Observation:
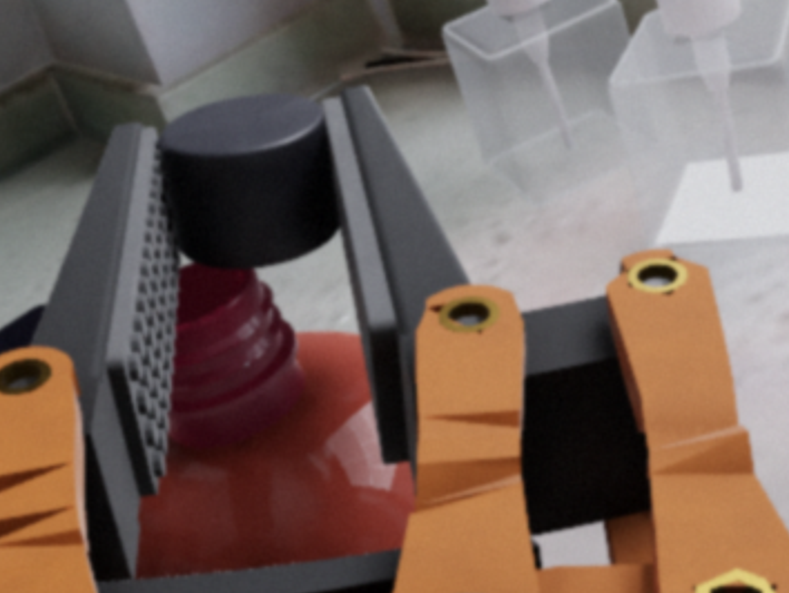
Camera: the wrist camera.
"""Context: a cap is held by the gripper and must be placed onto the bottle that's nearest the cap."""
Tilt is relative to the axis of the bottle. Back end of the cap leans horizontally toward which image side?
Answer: Right
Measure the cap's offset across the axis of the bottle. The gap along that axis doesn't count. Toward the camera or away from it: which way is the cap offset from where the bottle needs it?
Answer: Away
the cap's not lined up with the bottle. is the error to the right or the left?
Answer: to the right
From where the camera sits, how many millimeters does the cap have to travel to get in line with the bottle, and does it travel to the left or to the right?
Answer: 14 mm, to the left
